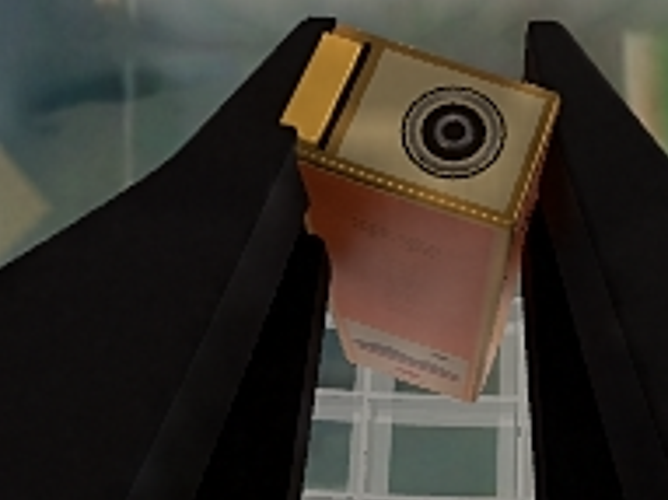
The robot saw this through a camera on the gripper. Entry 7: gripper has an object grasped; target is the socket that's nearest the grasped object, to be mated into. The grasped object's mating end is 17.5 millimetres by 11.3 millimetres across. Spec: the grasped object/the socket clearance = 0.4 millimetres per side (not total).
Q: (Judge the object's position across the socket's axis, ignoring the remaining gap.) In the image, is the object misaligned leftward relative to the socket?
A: Yes
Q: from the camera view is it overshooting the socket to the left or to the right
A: to the left
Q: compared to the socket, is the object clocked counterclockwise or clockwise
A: clockwise
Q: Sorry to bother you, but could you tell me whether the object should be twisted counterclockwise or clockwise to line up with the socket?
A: Counterclockwise
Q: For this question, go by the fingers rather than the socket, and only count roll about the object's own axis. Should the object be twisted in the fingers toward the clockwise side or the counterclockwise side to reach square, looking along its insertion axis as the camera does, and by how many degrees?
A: the counterclockwise side, 19 degrees
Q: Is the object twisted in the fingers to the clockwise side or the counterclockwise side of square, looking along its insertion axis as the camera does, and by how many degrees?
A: the clockwise side, 19 degrees
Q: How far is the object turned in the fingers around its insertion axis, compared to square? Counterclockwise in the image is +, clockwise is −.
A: -19°
